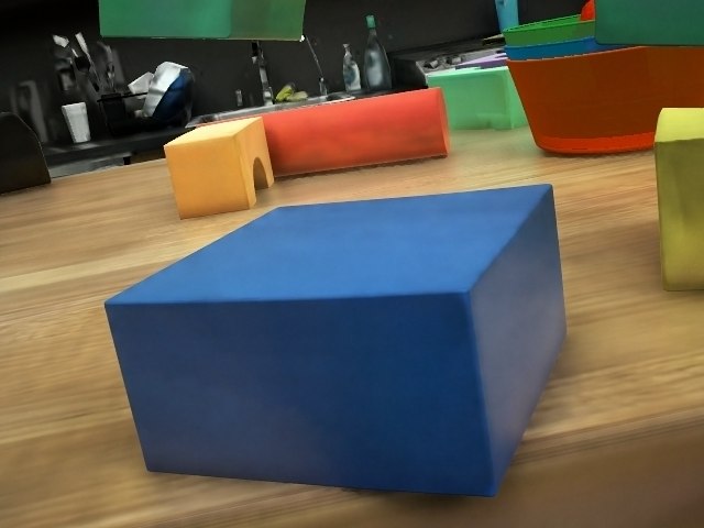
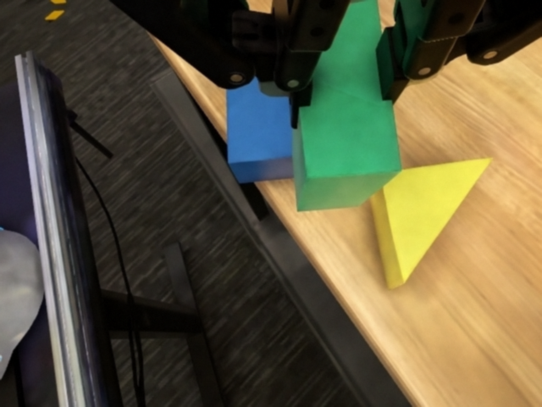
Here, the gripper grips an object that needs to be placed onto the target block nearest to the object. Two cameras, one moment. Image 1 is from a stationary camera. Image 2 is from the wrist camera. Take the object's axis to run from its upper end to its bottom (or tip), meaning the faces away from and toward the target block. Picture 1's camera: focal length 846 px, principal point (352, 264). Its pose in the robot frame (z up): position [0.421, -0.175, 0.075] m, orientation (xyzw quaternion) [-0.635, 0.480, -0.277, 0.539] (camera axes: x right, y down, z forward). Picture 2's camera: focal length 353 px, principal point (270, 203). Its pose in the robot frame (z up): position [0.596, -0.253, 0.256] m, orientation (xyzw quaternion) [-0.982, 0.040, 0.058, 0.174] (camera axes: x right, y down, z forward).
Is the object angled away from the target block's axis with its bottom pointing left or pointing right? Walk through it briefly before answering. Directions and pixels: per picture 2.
Bottom at (315, 91)
30 mm back along its center line: (321, 63)
If it were straight, that would be at (315, 56)
The difference has a component of 4.7 px right
At about 1.86 px/mm, that's 4.7 / 1.86 = 2.5 mm
Its upper end leans asin(2.5 / 30) = 5° that way, so its bottom points left
Answer: Left
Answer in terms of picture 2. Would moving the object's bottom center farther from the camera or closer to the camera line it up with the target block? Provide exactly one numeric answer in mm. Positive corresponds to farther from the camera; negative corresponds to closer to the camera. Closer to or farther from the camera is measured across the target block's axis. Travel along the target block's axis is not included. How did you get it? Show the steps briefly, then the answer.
Picture 2: bottom at (315, 91), target block at (275, 113)
Picture 1: bottom at (422, 42), target block at (347, 237)
Let g be the gap along the axis, d the offset away from picture 2's camera, and s the offset to the right in picture 2
s ≈ 28.6 mm
In picture 2 it looks 7.9 mm out along the axis: 0.57 g + 0.82 d - 0.08 s = 7.9
In picture 1 it looks 40.4 mm out along the axis: 0.97 g + 0.1 d + 0.21 s = 40.4
Solving: g = 36.8 mm, d = -13.2 mm
Answer: +13.2
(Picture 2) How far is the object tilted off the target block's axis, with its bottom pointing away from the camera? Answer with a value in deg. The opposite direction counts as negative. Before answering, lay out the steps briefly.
Bottom at (315, 91)
30 mm back along its center line: (321, 63)
If it were straight, that would be at (315, 56)
The difference has a component of 7.1 px closer to the camera
At about 1.47 px/mm, that's 7.1 / 1.47 = 4.8 mm
Its upper end leans asin(4.8 / 30) = 9° that way, so its bottom points farther from the camera
Answer: +9
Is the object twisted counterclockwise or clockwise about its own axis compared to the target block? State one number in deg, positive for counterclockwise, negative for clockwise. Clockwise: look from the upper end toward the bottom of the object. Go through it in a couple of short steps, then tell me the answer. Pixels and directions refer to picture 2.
Across its bottom, its midline runs from (286, 93) to (345, 89)
Matched to the target block, that would run from (286, 93) to (345, 89)
So it's rolled about 0°
Answer: 0
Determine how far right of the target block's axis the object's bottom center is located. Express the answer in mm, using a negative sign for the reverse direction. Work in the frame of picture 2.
+28.6
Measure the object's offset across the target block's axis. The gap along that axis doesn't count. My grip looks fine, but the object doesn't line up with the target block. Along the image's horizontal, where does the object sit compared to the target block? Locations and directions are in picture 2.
To the right of it.
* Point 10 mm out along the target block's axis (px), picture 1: (340, 191)
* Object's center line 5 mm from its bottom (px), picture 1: (423, 19)
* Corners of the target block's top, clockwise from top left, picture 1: (95, 303), (277, 205), (556, 182), (470, 292)
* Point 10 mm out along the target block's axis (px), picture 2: (274, 105)
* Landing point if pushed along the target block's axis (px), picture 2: (316, 123)
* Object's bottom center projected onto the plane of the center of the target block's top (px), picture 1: (444, 199)
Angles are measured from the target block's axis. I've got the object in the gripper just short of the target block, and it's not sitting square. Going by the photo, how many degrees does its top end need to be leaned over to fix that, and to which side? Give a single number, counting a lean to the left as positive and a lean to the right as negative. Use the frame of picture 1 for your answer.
10°
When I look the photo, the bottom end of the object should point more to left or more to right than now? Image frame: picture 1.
right
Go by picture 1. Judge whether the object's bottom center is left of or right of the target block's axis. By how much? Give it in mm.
22.7 mm right
